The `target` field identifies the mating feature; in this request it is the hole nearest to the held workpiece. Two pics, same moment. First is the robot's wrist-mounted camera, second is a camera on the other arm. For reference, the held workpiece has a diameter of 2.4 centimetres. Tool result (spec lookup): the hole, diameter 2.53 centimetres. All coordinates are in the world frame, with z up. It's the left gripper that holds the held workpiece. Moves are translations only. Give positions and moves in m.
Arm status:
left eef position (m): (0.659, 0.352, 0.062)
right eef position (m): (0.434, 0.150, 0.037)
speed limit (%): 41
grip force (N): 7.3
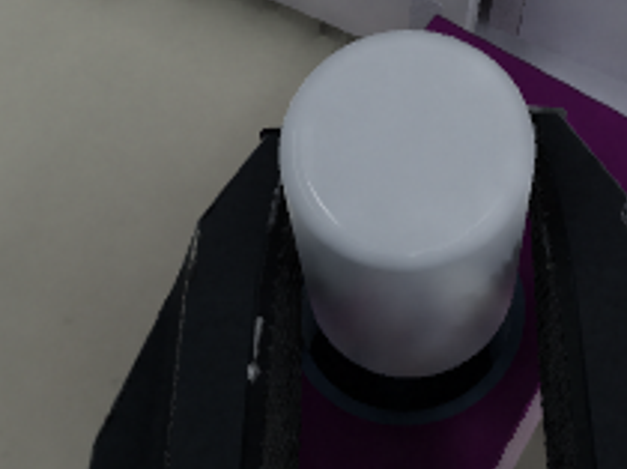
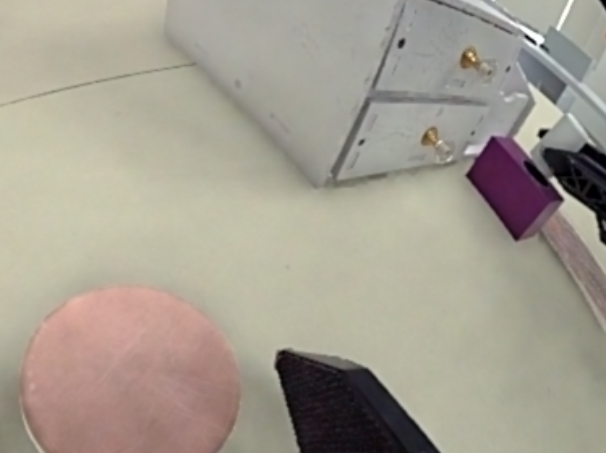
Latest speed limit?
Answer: 41%

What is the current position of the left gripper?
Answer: (0.659, 0.352, 0.062)

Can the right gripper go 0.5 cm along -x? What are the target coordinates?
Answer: (0.429, 0.150, 0.037)
